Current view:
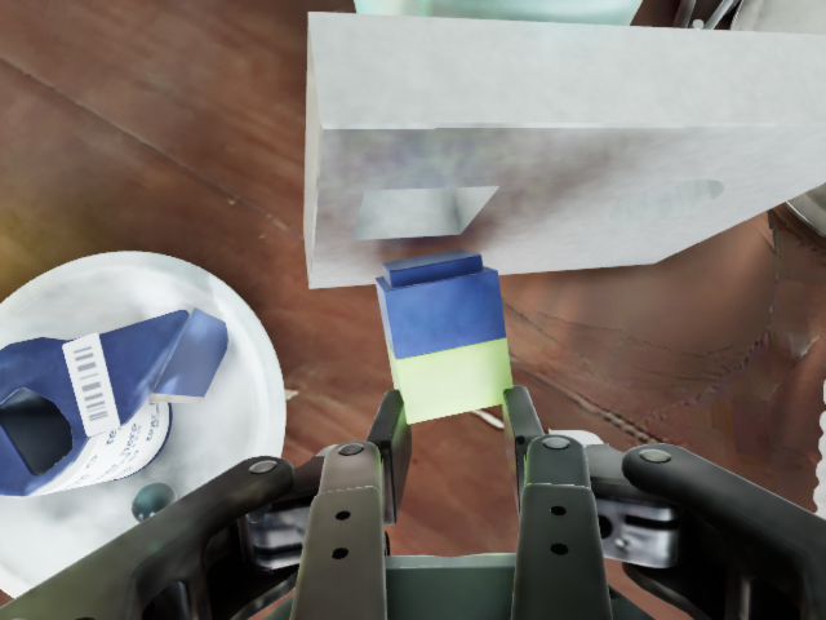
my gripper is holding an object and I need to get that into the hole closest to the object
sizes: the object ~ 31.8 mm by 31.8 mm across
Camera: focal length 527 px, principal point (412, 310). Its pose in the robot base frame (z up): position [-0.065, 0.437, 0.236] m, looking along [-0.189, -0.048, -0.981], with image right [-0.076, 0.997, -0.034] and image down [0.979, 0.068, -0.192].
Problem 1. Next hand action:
Swing the object's back end 23° towards the camera, pivoting on its leading end. Roll it 7° clockwise, as seen from its back end. Move the object 0.9 mm left and 14.2 mm towards the camera. Then push it straight in.
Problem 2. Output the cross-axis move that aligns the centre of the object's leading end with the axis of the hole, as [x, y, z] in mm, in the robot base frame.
[0.3, -1.3, 14.1]
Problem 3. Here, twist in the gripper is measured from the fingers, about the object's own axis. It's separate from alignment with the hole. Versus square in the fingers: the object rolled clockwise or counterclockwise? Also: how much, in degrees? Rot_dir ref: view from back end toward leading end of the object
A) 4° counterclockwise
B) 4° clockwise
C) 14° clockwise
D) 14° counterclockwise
C
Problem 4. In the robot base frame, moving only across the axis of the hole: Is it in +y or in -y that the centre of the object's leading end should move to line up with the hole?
-y
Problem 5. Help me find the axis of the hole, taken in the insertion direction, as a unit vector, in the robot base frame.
[-0.98, -0.20, 0.00]
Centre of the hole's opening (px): (419, 215)
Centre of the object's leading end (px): (428, 259)
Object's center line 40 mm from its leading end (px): (448, 385)
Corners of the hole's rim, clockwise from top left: (365, 190), (500, 186), (460, 234), (351, 240)
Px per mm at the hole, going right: 3.7
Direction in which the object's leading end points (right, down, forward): [-0.16, -0.97, -0.20]
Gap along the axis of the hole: 8.5 mm
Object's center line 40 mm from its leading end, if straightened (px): (448, 394)
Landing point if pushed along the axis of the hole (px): (425, 232)
